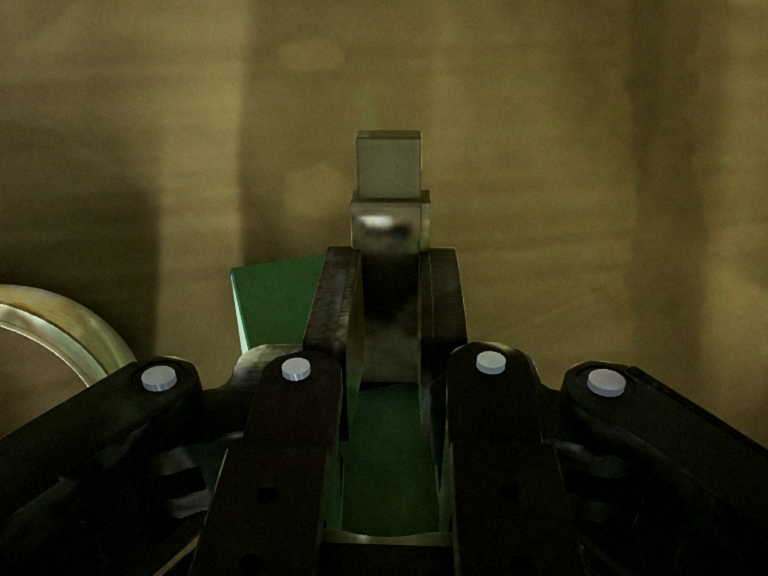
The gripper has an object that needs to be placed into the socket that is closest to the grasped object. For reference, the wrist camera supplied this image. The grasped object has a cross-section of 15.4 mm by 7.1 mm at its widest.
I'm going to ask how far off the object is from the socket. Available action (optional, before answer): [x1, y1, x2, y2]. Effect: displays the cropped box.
[280, 140, 560, 420]
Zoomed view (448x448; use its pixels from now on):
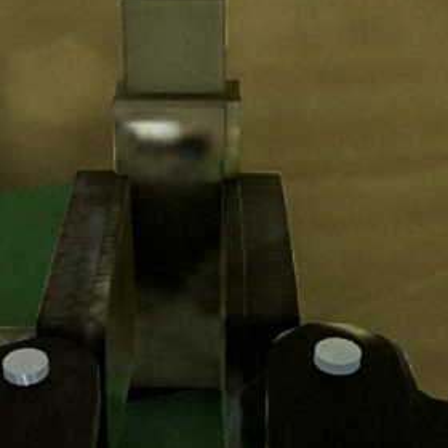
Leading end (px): [179, 375]
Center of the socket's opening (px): [166, 375]
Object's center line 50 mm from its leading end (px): [176, 39]
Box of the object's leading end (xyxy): [123, 359, 234, 391]
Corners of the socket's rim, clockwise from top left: [102, 369], [212, 348], [231, 382], [117, 405]
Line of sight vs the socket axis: 52°
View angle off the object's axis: 52°
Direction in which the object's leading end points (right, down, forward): [0.01, 0.85, 0.52]
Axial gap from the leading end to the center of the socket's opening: 0 mm
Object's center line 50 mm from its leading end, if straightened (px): [176, 37]
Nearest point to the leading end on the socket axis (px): [166, 373]
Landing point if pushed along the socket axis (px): [179, 377]
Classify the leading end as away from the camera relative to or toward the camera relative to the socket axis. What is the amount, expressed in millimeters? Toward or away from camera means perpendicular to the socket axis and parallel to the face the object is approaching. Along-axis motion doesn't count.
Toward, 1 mm
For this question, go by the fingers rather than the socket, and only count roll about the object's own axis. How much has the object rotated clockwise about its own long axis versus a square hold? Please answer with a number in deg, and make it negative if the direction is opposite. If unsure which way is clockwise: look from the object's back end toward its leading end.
+1
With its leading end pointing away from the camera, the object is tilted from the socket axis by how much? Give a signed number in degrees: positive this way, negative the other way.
+1
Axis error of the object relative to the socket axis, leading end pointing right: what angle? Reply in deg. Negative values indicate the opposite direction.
0
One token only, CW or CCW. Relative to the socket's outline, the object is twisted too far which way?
CW
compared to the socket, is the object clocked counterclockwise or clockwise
clockwise
